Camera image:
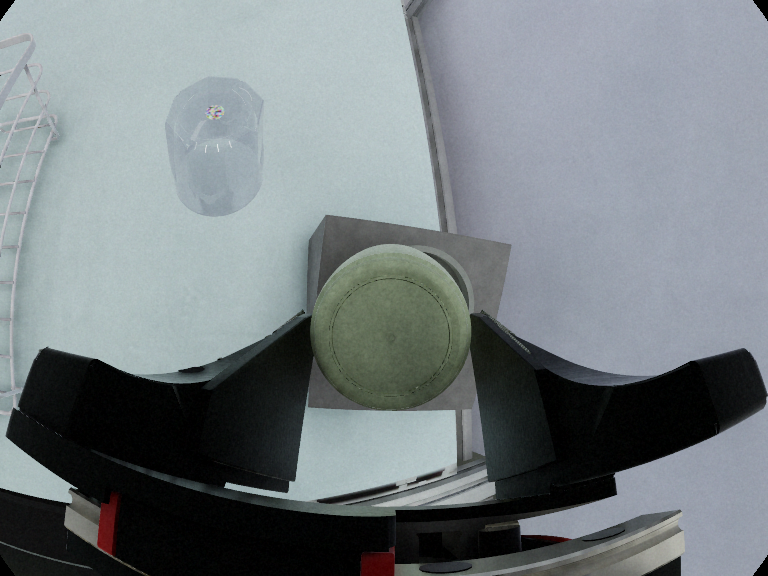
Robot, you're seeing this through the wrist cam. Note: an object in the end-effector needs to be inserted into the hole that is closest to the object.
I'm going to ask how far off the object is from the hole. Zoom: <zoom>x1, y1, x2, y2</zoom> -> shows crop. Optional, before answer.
<zoom>230, 190, 520, 480</zoom>
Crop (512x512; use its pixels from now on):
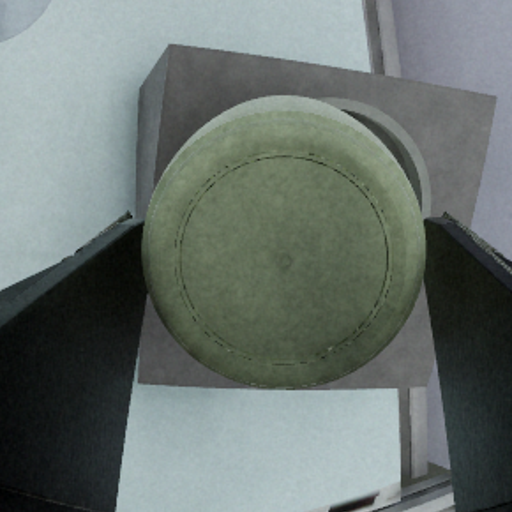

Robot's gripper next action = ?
Swing the object's rear end 11.8° right and 11.0° down in the image, pivoting on its leading end. Shift the object 19.1 mm right and 6.8 mm down in the image. Then slide it straight in.

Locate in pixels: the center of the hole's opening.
[325, 215]

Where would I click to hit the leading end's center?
[283, 209]

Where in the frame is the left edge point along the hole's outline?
[219, 221]

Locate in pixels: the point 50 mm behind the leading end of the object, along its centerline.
[283, 229]

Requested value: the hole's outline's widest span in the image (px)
210 px

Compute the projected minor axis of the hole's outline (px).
192 px

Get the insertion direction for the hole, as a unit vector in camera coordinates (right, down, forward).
[-0.19, -0.23, 0.96]

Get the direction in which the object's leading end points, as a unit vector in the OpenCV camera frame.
[0.02, -0.04, 1.00]

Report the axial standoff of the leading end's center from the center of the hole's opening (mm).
11.9 mm

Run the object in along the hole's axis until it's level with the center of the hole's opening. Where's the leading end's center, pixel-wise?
[277, 200]

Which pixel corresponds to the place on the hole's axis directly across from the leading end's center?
[334, 224]
